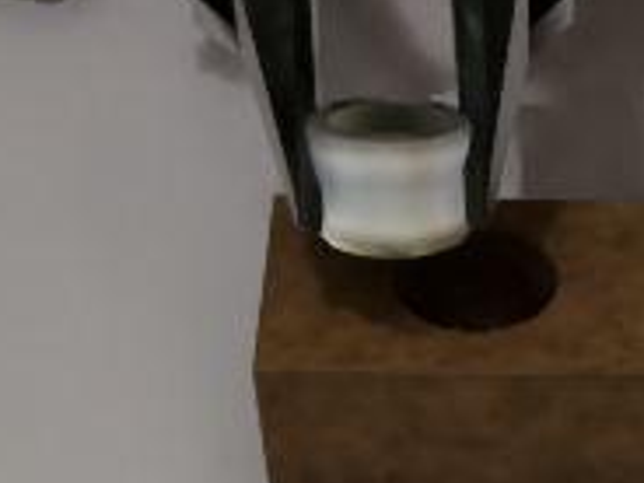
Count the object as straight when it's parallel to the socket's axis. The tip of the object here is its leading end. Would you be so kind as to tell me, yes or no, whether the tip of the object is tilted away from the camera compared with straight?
No

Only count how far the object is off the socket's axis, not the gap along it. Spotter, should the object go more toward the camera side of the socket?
No

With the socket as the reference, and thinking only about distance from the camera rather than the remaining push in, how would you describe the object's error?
Closer to the camera than the target

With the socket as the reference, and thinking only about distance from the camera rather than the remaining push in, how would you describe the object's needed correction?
Further from the camera

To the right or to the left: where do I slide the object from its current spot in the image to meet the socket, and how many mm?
To the right, 7.2 mm

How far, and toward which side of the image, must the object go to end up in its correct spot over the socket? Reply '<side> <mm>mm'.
right 7.2mm
